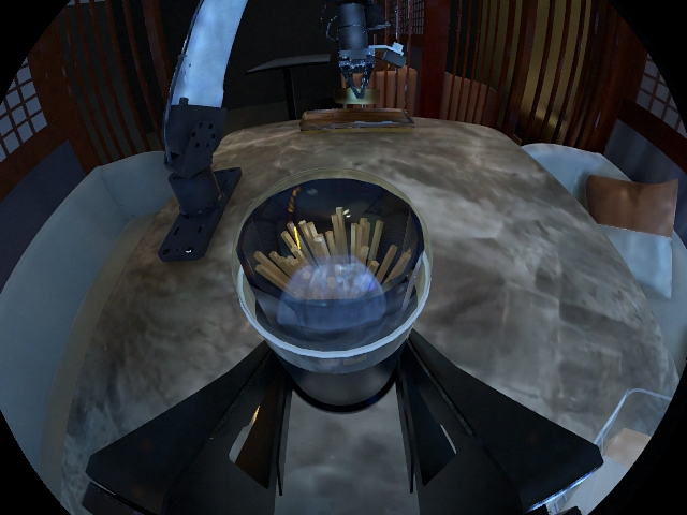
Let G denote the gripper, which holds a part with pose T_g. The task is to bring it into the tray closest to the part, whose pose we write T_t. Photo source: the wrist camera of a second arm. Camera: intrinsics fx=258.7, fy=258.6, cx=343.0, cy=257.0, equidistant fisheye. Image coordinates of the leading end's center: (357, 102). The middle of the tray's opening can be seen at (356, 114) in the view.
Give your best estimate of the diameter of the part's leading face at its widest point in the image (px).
45 px

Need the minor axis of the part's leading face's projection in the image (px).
3 px

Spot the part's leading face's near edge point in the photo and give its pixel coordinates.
(357, 104)

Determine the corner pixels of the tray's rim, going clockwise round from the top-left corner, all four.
(305, 111), (402, 109), (414, 122), (300, 125)

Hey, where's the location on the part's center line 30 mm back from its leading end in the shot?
(357, 89)

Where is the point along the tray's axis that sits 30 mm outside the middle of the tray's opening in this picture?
(356, 102)

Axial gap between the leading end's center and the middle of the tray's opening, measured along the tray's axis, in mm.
Can't tell exactly at this size: probably 0 to 42 mm. A closer look would settle it.

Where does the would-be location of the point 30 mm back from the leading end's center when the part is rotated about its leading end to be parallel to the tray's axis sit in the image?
(356, 90)

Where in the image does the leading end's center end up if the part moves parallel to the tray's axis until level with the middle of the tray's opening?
(357, 114)

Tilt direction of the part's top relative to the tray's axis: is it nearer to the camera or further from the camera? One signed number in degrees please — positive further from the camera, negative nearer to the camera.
10

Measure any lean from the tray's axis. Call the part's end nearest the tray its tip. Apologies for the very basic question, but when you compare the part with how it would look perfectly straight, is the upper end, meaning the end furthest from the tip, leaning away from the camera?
Yes

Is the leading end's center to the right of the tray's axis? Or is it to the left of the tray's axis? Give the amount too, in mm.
Hard to tell from this view: probably between 7.0 mm left and 4.0 mm right. I'd look again from closer, or from another side.
